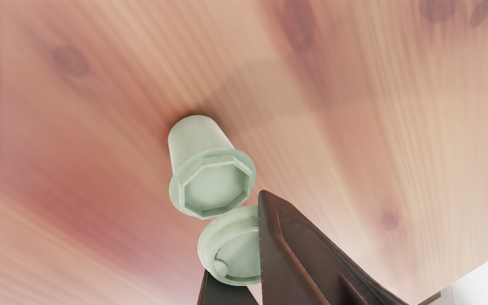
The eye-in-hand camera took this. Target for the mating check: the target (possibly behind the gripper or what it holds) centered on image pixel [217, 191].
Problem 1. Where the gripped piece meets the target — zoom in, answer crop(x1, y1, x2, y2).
crop(90, 105, 290, 305)
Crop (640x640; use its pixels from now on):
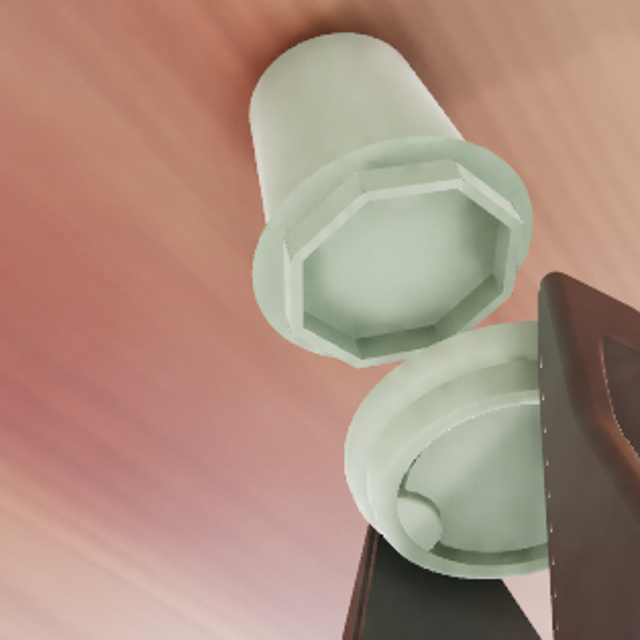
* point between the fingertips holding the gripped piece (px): (508,411)
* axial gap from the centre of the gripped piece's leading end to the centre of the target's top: 22.1 mm
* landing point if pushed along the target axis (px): (447,305)
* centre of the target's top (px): (407,277)
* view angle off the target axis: 45.3°
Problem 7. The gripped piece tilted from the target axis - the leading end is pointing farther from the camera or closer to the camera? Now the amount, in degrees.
4.2° farther
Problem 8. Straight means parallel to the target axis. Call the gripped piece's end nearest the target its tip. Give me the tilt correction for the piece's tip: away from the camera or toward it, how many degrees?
Toward the camera, 4.2°
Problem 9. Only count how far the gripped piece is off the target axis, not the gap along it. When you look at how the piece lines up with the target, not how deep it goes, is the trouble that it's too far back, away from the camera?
Yes
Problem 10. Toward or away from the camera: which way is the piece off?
Away from the camera
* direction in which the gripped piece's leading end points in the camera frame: [-0.17, -0.58, 0.80]
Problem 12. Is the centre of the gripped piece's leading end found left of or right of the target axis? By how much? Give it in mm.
3.1 mm right
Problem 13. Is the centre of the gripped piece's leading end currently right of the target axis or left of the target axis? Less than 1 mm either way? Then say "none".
right
